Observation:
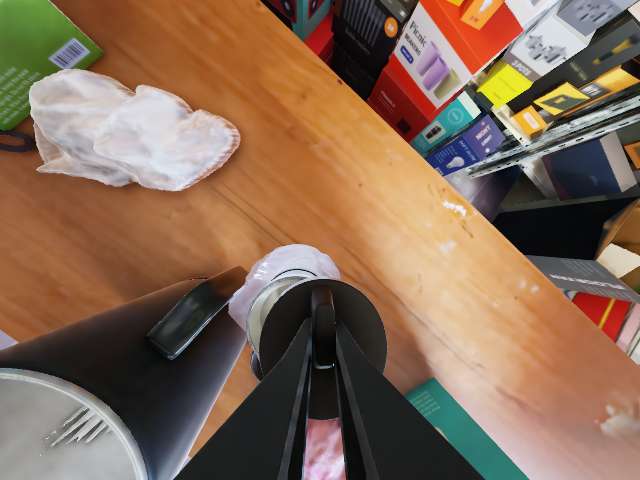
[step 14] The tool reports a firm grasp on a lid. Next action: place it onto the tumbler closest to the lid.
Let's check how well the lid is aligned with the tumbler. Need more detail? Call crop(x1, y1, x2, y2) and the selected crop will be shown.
crop(190, 230, 430, 470)
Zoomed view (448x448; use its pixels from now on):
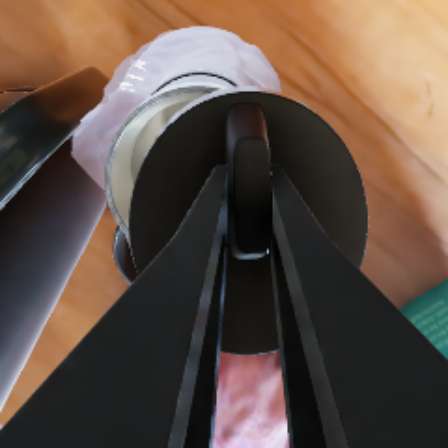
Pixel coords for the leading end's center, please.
(246, 198)
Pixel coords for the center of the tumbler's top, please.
(196, 175)
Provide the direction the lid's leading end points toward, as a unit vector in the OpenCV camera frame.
[-0.06, 0.23, 0.97]
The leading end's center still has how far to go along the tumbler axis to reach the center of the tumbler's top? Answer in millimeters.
19.7 mm
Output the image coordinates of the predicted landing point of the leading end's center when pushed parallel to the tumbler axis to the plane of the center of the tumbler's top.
(241, 172)
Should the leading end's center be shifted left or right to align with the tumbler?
left
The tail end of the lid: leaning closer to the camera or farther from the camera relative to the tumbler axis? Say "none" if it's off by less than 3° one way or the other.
closer
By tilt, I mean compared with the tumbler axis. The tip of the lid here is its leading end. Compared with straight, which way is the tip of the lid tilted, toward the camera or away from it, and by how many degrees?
Away from the camera, 14°
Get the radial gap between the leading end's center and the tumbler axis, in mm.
17.5 mm
